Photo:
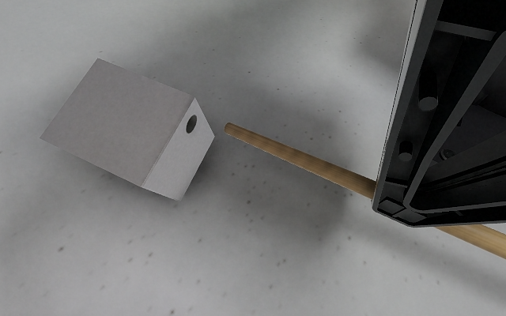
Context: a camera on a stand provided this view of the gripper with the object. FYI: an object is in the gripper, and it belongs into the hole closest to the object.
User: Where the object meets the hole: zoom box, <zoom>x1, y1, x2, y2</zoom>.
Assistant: <zoom>150, 40, 280, 170</zoom>
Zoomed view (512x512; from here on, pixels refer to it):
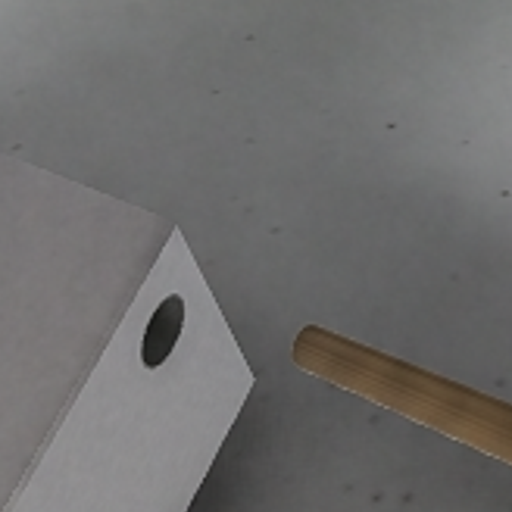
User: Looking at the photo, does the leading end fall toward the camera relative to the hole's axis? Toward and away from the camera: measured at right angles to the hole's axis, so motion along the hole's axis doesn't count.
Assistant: No
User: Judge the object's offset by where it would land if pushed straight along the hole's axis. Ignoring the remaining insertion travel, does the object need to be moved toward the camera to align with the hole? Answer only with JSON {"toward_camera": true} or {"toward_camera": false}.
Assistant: {"toward_camera": true}
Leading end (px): [298, 342]
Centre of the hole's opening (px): [163, 332]
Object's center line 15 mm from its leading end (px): [447, 406]
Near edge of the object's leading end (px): [291, 339]
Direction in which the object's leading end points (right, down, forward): [-0.90, -0.40, 0.16]
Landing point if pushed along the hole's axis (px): [197, 301]
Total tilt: 1.0°
